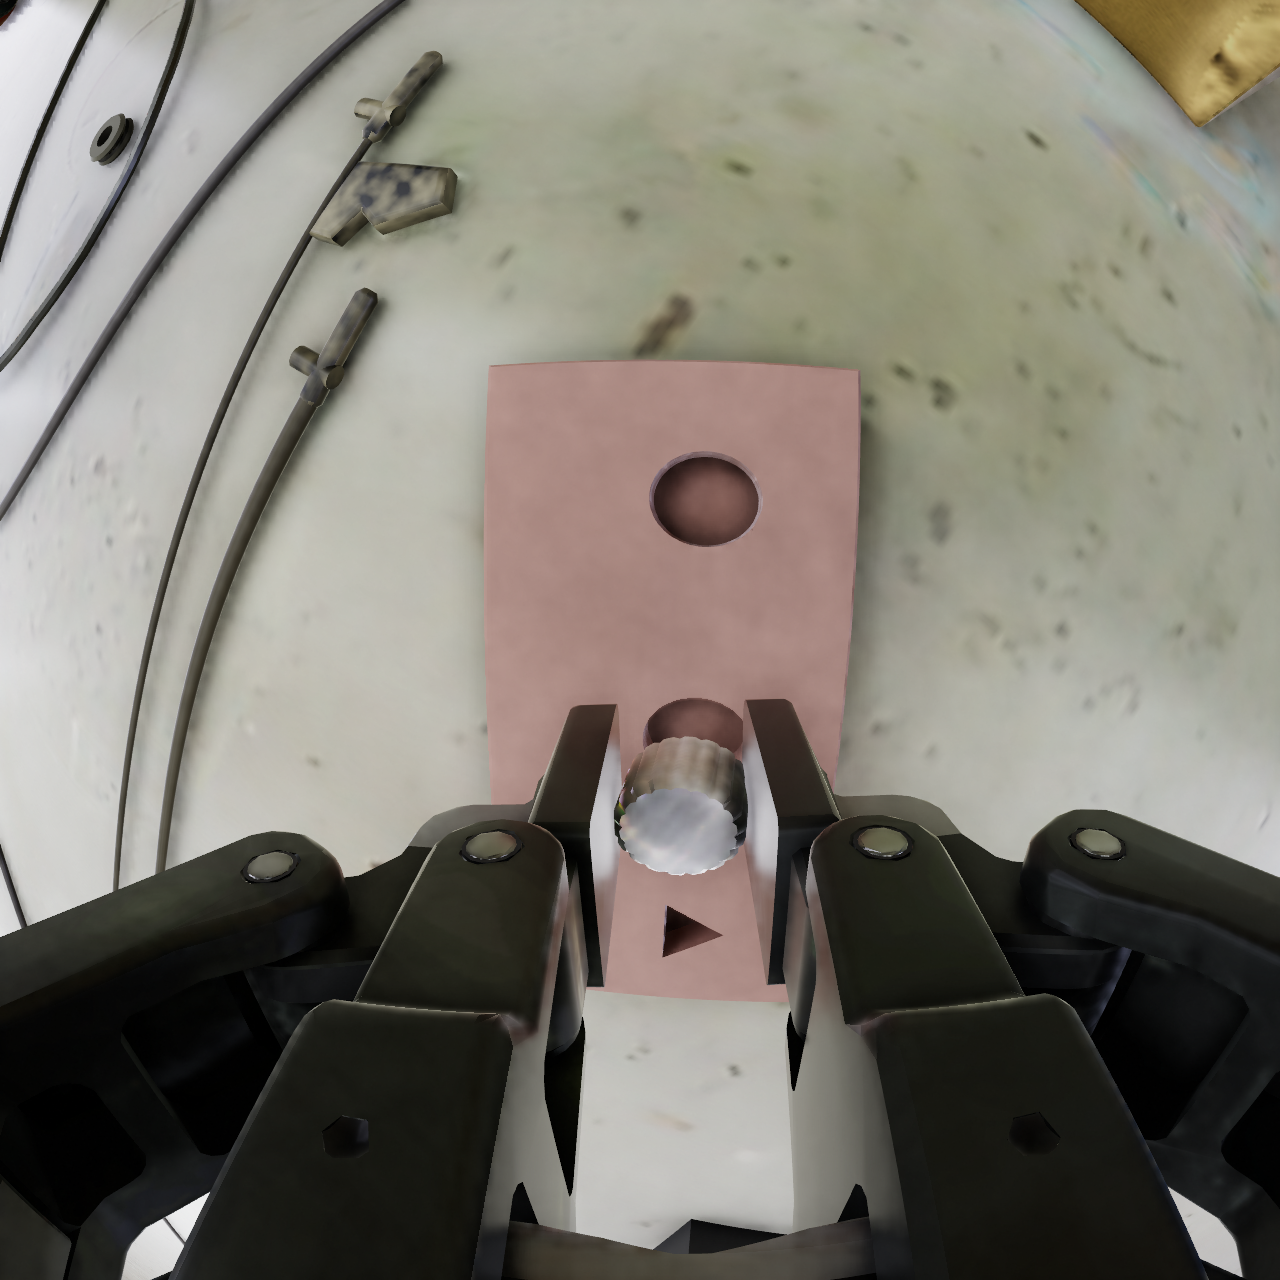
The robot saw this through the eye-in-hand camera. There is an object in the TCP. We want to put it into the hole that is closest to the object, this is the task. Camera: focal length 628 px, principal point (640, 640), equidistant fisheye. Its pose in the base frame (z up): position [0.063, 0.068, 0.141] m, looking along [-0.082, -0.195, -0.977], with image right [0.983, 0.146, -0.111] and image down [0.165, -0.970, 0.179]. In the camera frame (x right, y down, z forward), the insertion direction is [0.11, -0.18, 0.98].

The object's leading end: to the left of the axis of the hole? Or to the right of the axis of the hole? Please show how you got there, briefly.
Leading end at (687, 784), hole at (695, 741)
Gap along the axis ≈ 25.0 mm
Pushed straight in, it lands at (692, 732)
Its miss has a component of 3.7 px left
Scale that way ≈ 5.23 px/mm
Offset = 3.7 / 5.23 = 0.7 mm
So: left

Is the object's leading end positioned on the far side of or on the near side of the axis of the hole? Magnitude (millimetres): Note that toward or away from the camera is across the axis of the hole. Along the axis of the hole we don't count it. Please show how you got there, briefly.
Leading end at (687, 784), hole at (695, 741)
Gap along the axis ≈ 25.0 mm
Pushed straight in, it lands at (692, 732)
Its miss has a component of 8.7 px to the near side
Scale that way ≈ 4.93 px/mm
Offset = 8.7 / 4.93 = 1.8 mm
So: near side, 1.8 mm

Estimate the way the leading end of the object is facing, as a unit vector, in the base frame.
[0.02, 0.01, -1.00]

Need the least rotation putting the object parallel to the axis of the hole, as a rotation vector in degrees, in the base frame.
[0, 1, 0]

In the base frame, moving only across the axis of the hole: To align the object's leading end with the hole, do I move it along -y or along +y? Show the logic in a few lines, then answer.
Move right ≈ 0.7 mm, along [1.00, 0.09, 0.00]
Move to the far side ≈ 1.8 mm, along [0.09, -1.00, 0.00]
y: 0.7 × 0.09 + 1.8 × -1.0 = -1.7 mm
So: -y

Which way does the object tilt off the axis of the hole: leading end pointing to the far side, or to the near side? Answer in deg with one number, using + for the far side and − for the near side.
0

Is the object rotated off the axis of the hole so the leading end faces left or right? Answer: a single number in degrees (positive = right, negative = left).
1
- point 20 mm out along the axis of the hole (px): (692, 782)
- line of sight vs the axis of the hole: 20 degrees
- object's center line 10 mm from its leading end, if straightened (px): (684, 813)
